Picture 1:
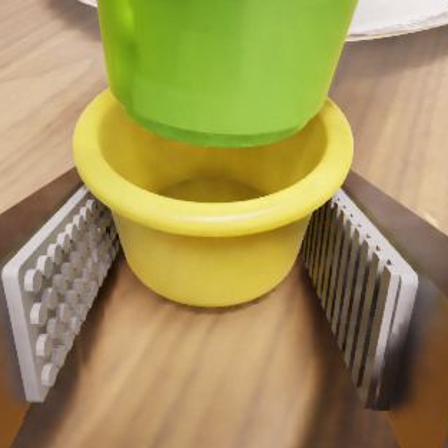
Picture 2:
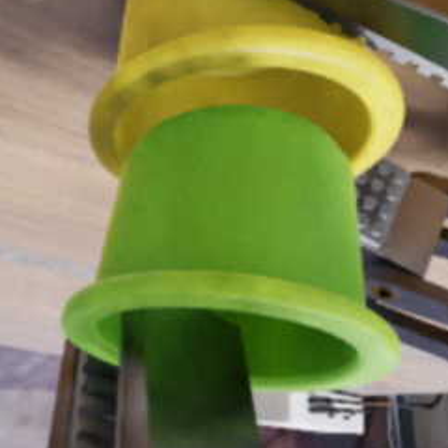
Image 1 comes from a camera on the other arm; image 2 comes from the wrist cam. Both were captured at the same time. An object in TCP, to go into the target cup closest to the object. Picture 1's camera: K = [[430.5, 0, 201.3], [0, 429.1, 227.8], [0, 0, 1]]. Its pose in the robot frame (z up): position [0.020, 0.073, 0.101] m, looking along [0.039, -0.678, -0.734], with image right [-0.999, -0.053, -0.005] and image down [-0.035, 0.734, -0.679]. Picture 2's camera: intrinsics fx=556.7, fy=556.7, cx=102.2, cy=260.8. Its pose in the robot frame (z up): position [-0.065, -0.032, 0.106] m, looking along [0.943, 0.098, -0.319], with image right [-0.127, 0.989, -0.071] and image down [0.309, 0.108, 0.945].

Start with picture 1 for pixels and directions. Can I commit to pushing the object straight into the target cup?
Not yet. Swing the object's rear end 4° to the left and 6° toward the viewer, pivoting on its leading end. Then guide it straight in.
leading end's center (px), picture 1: (215, 98)
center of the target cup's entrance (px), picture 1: (212, 121)
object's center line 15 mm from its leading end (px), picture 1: (223, 13)
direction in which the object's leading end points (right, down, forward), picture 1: [-0.07, 0.74, 0.66]
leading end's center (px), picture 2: (233, 170)
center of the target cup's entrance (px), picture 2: (236, 148)
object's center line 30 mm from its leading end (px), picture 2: (220, 328)
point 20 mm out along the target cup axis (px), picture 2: (236, 250)
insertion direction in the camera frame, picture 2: [0.07, -0.94, 0.32]
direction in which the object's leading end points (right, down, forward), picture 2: [0.16, -0.91, 0.39]
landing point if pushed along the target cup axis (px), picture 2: (233, 147)
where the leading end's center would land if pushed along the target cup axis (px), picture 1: (214, 119)

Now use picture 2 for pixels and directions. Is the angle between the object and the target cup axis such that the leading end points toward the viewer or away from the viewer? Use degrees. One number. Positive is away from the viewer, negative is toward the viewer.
6

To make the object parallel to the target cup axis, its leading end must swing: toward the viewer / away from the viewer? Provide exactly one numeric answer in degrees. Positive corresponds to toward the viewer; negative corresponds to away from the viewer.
6

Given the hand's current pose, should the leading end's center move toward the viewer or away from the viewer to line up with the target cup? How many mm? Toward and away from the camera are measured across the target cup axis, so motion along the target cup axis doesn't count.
away, 0.6 mm
